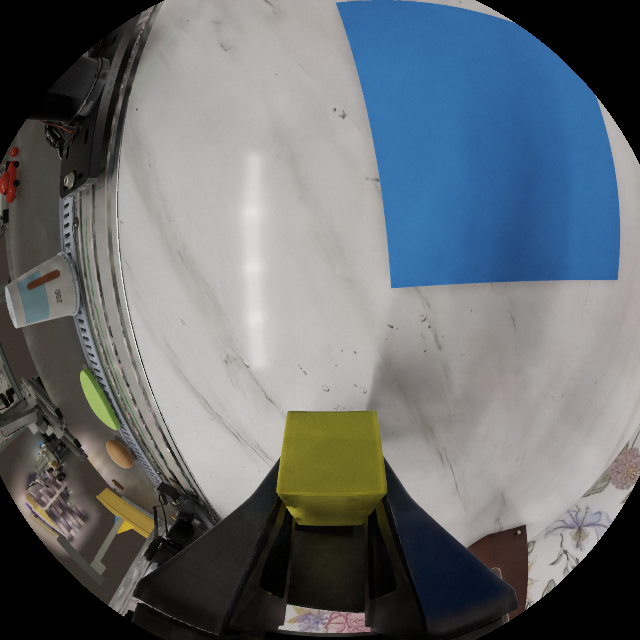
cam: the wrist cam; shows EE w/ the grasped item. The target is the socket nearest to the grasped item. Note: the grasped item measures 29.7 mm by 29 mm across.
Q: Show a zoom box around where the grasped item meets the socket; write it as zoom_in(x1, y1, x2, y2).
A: zoom_in(210, 380, 430, 600)
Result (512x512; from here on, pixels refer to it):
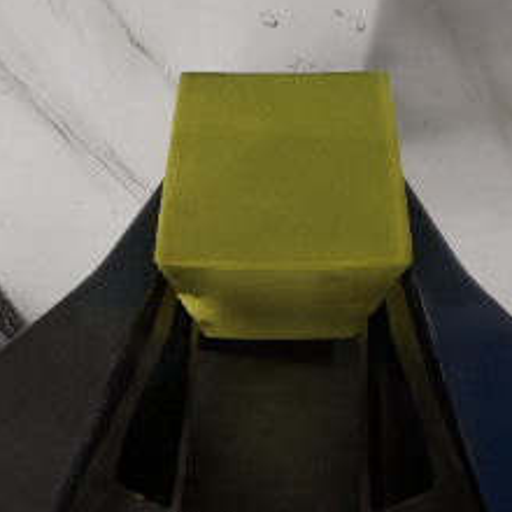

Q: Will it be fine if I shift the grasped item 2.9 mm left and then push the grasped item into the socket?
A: Not yet. Tilt the grasped item's rear end 12.4° to the far side, pivoting on its leading end. Twist it 7.1° clockwise, as seen from its rear end. Then make that move, and slide it straight in.

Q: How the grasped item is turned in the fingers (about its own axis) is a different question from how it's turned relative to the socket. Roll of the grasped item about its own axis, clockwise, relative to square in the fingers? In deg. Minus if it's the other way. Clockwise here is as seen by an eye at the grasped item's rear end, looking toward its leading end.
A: -0.7
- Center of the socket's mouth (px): x=267, y=295
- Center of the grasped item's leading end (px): x=281, y=276
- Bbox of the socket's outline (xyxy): [177, 230, 346, 365]
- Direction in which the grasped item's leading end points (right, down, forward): [0.03, 0.84, 0.55]
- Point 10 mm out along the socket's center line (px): x=266, y=276
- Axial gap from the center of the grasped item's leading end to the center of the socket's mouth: 9.8 mm
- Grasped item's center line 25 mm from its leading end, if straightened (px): x=281, y=214
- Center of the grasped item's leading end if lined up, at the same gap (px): x=266, y=277
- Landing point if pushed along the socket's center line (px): x=280, y=295
